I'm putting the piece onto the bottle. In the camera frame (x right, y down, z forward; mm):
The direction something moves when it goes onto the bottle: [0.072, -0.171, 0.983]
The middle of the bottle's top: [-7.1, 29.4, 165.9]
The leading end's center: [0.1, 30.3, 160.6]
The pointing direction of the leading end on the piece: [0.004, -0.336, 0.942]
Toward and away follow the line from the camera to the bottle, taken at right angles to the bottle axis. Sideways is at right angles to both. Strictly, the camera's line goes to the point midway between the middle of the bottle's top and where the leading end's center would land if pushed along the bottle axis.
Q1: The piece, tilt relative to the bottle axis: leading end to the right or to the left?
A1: Left
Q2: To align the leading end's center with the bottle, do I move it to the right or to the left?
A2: Left
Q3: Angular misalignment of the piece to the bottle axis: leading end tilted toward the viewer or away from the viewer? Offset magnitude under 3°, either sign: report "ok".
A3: Toward
